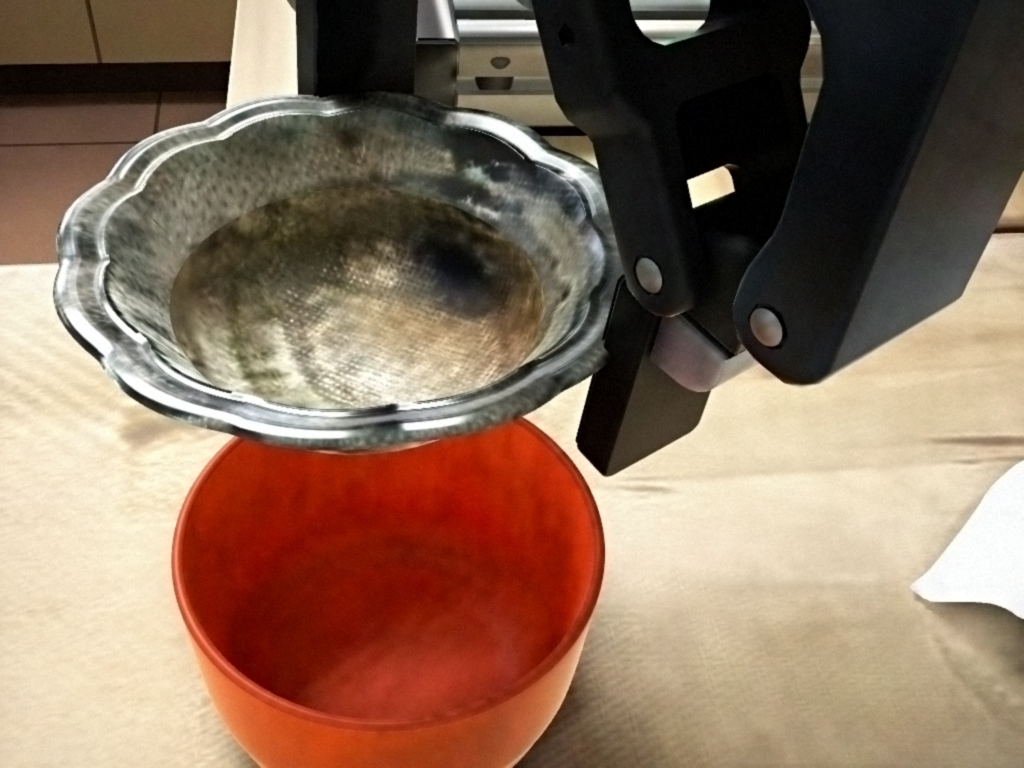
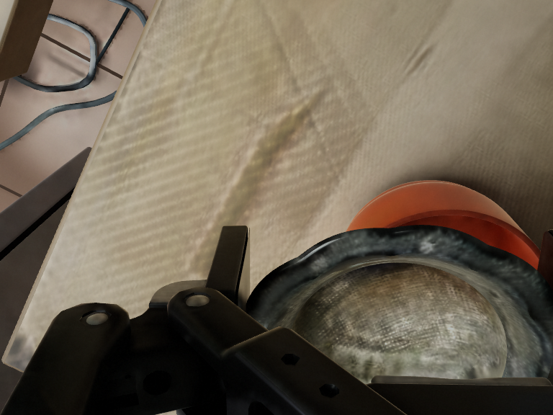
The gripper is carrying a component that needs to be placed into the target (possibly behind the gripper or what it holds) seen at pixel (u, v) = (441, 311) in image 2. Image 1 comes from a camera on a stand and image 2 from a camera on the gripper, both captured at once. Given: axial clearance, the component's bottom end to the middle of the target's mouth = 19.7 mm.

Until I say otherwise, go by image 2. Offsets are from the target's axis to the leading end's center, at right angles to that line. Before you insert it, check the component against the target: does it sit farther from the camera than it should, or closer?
Closer
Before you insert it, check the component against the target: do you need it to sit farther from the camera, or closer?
Farther
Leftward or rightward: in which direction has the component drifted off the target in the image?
Leftward
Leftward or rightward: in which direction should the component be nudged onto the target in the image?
Rightward
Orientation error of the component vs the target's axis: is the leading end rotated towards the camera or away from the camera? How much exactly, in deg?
away, 1°
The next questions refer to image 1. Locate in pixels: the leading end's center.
(360, 369)
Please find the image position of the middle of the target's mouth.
(392, 531)
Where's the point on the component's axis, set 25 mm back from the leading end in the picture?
(356, 254)
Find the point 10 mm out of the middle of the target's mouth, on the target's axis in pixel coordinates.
(392, 494)
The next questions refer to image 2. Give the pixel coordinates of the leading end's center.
(389, 325)
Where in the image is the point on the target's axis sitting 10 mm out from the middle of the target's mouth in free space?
(447, 328)
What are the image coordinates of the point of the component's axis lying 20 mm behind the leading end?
(395, 367)
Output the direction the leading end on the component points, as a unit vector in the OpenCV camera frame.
[0.10, -0.38, 0.92]
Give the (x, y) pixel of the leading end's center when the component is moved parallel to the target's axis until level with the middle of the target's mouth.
(383, 292)
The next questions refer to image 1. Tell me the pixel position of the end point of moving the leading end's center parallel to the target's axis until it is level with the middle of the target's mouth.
(363, 444)
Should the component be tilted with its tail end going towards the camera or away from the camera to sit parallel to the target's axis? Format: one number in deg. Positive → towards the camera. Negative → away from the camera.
1
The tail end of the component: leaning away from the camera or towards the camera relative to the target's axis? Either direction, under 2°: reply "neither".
neither
